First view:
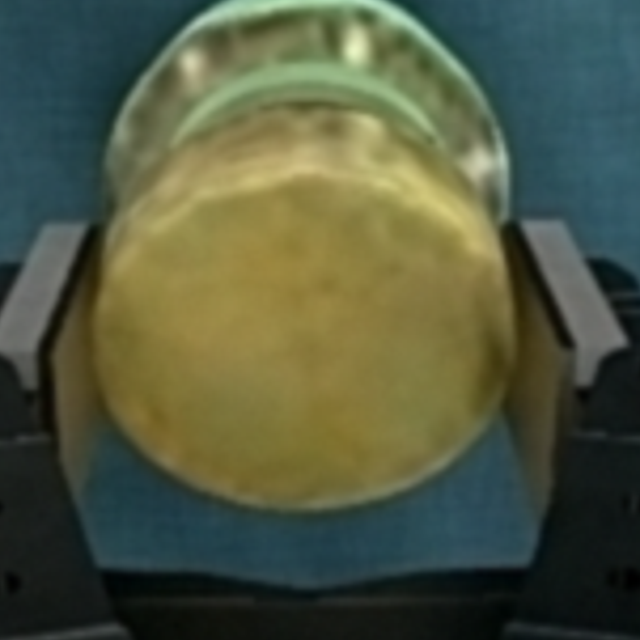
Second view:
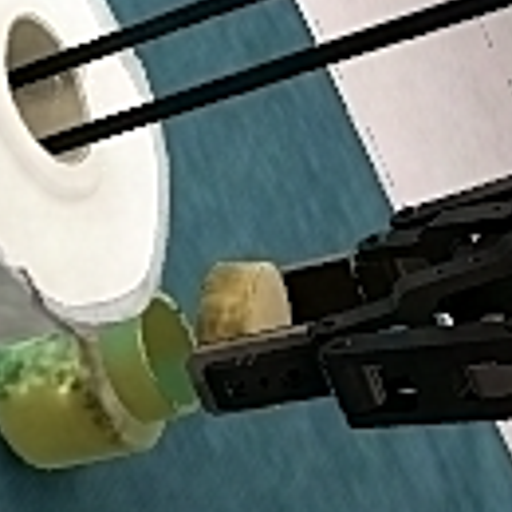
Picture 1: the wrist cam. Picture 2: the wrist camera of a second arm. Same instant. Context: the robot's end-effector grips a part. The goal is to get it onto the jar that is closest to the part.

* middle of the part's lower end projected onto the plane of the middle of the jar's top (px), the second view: (170, 352)
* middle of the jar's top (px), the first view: (307, 240)
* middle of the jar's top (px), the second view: (170, 351)
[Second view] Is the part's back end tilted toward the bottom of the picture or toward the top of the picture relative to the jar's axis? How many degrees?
14° down
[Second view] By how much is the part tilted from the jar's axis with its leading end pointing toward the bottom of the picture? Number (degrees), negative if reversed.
-14
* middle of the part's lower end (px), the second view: (221, 337)
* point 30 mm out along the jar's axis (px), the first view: (308, 323)
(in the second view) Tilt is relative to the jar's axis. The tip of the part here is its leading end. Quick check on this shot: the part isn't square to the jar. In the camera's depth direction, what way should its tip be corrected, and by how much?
Away from the camera, 5°
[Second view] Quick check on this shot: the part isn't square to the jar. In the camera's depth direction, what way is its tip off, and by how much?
Toward the camera, 5°
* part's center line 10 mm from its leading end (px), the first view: (303, 333)
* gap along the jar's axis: 17.0 mm
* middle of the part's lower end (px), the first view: (302, 282)
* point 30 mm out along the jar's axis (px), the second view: (262, 326)
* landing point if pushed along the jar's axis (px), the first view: (302, 239)
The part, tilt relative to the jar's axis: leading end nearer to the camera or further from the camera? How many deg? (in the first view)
15° nearer
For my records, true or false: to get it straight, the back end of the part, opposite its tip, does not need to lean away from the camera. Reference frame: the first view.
True
